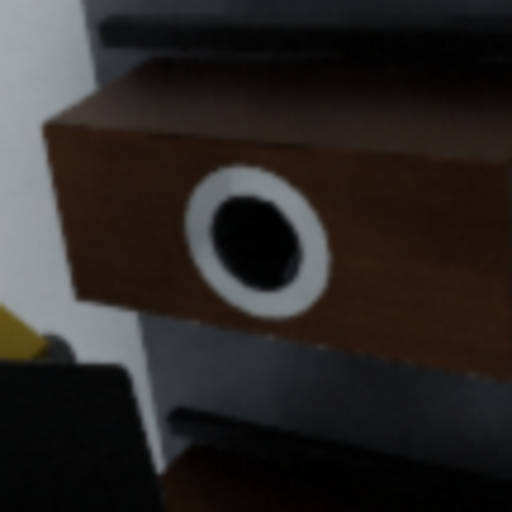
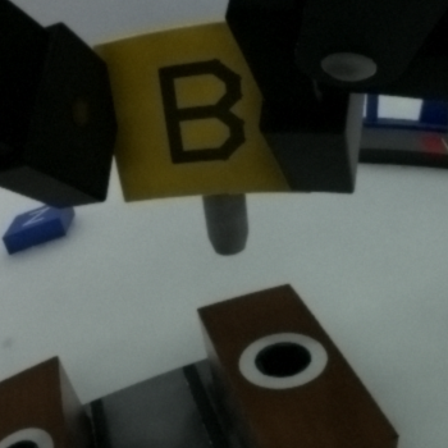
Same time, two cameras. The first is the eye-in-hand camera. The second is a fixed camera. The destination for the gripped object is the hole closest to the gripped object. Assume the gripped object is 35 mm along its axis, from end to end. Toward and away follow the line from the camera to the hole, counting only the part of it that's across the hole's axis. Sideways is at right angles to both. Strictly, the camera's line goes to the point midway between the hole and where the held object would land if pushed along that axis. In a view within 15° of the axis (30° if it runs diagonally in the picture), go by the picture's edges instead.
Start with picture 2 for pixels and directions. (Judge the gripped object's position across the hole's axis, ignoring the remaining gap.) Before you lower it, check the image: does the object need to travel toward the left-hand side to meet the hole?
No
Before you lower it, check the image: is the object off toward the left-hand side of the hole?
Yes
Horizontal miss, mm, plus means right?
-6 mm
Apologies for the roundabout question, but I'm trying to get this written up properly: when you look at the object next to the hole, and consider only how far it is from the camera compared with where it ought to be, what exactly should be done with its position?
Move it closer to the camera
